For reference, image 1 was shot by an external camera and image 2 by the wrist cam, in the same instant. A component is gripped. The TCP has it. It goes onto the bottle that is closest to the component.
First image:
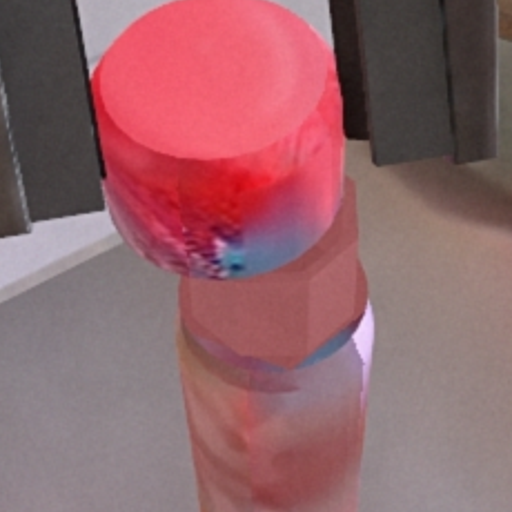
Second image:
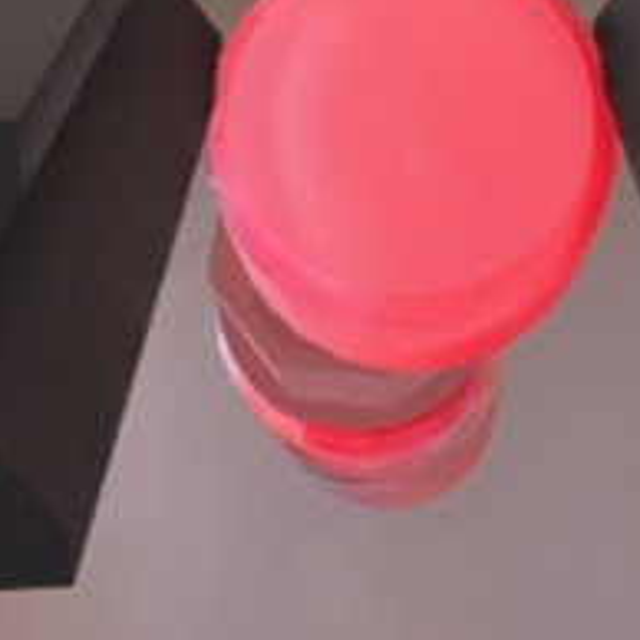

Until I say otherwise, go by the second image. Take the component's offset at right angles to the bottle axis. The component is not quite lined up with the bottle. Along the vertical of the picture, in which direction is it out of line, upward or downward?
Upward
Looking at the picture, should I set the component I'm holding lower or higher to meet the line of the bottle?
lower
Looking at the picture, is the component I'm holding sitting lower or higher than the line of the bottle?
higher
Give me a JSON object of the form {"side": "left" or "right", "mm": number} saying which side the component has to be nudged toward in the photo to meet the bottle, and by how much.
{"side": "left", "mm": 6}
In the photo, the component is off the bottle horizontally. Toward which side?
The right side
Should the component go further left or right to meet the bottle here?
left
